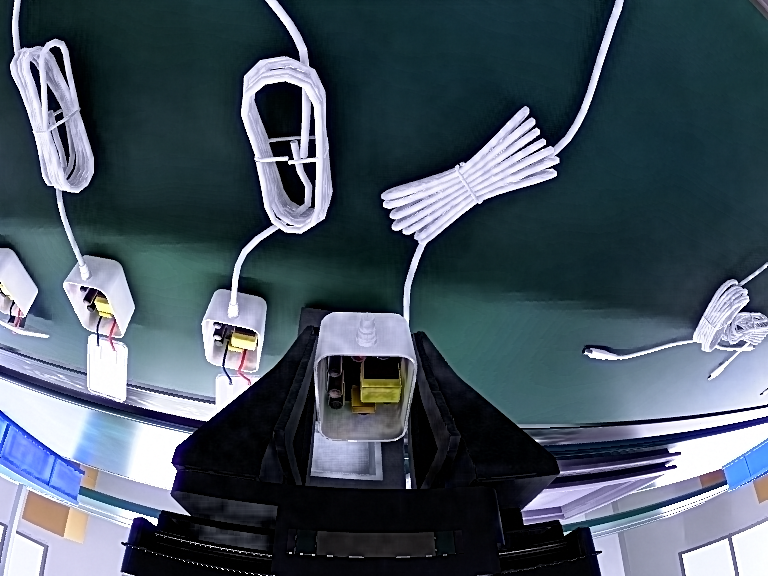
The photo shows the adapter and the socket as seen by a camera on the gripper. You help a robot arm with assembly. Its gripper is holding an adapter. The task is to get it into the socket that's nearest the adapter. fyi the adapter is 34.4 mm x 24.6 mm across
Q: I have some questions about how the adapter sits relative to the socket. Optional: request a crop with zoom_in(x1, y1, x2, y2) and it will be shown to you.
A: zoom_in(250, 270, 480, 500)
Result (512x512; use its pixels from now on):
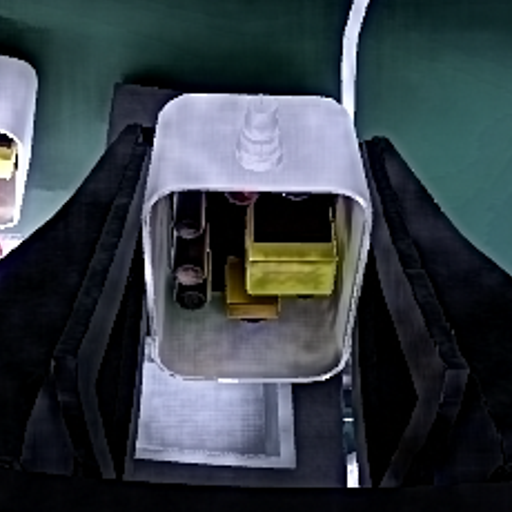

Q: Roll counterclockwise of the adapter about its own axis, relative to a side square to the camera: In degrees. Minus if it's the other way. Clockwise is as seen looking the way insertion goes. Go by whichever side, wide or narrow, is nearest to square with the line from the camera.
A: +3
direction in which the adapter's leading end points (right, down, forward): [-0.07, 0.84, 0.53]

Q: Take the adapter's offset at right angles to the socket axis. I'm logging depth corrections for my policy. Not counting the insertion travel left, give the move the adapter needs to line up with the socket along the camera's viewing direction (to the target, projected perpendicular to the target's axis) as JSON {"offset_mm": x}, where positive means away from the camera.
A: {"offset_mm": -6}
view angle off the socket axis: 21°
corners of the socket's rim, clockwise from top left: (119, 334), (278, 349), (279, 457), (110, 444)
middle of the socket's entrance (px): (198, 396)
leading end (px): (248, 331)
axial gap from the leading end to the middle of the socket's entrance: 26 mm

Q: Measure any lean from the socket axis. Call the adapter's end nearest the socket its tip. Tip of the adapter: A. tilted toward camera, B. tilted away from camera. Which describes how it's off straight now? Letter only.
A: A

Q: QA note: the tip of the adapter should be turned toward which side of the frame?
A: Left

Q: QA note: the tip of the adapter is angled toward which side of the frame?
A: Right
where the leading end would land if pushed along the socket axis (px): (227, 378)
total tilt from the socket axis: 16°
